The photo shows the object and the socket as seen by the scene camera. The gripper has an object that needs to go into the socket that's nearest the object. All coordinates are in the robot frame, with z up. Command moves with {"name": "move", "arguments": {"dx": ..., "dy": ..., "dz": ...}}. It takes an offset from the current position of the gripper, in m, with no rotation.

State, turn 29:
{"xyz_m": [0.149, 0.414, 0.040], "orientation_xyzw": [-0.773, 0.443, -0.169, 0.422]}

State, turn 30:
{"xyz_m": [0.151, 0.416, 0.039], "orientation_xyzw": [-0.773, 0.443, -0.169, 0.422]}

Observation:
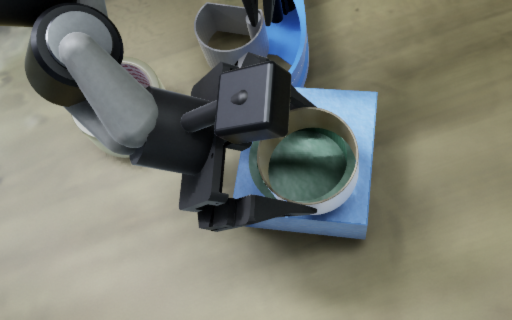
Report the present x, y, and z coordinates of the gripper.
[0.151, 0.416, 0.039]

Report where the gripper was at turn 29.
[0.149, 0.414, 0.040]
